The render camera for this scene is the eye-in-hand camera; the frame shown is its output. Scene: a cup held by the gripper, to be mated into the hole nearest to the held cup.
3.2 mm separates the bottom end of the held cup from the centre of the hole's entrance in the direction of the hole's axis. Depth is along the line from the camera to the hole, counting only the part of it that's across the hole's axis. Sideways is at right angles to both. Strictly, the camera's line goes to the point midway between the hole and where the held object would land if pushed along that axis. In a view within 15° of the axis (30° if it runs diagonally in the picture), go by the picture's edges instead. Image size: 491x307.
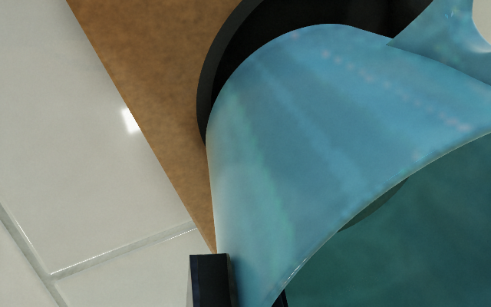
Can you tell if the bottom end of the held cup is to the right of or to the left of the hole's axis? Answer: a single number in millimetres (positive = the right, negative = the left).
-12
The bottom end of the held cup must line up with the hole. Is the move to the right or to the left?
right
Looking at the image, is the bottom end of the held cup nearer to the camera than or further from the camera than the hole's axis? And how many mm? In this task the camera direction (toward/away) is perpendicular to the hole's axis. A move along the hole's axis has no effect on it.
0 mm
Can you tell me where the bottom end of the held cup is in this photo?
(302, 118)
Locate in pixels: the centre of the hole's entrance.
(326, 85)
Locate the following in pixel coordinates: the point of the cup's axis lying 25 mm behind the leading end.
(342, 168)
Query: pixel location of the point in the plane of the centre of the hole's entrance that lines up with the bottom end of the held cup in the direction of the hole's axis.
(297, 112)
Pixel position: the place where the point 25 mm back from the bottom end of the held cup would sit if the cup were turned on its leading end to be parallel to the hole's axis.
(343, 169)
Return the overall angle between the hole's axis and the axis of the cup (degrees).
1
